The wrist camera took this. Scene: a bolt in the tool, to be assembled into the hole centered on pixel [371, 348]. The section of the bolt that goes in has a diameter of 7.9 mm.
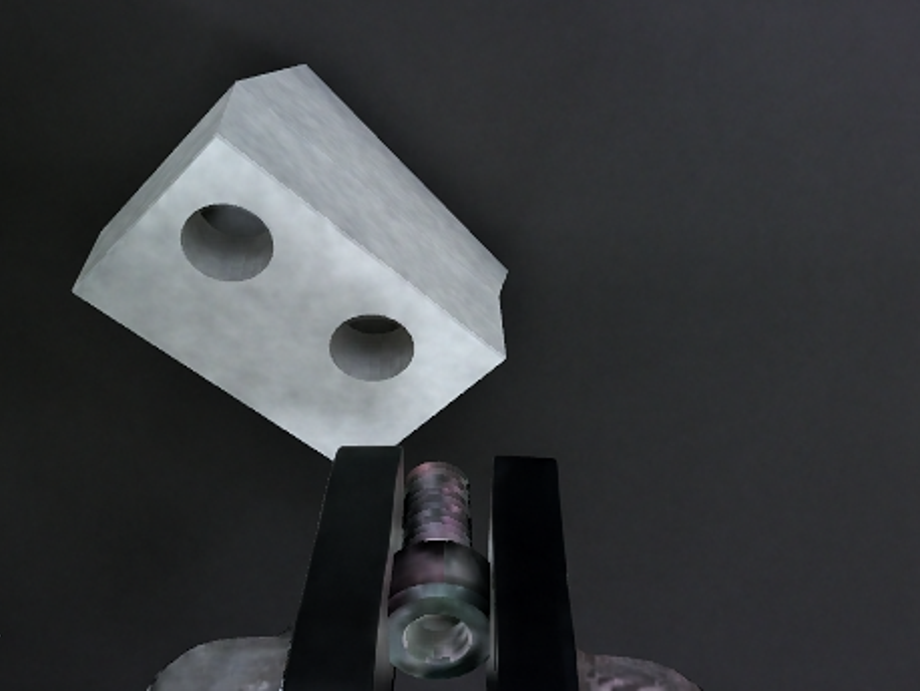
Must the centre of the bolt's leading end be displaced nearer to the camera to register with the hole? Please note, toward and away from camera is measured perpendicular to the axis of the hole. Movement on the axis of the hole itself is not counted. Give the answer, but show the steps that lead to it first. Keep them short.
Leading end at (436, 488), hole at (371, 348)
Gap along the axis ≈ 21.8 mm
Pushed straight in, it lands at (433, 371)
Its miss has a component of 22.1 px further from the camera
Scale that way ≈ 5.72 px/mm
Offset = 22.1 / 5.72 = 3.9 mm
Answer: yes
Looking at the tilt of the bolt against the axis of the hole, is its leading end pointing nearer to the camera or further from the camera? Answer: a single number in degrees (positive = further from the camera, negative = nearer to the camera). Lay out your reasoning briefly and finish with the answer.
Leading end at (436, 488)
20 mm back along its center line: (437, 612)
If it were straight, that would be at (439, 631)
The difference has a component of 17.0 px nearer to the camera
At about 6.11 px/mm, that's 17.0 / 6.11 = 2.8 mm
Its tail end leans asin(2.8 / 20) = 8° that way, so its leading end points further from the camera
Answer: 8
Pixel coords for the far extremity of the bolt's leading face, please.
(435, 514)
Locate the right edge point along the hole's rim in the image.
(414, 349)
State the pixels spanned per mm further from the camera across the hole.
5.8
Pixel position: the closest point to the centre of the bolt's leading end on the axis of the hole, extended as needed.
(364, 464)
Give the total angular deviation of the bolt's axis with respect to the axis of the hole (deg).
8
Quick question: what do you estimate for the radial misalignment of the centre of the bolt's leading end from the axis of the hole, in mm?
9.3
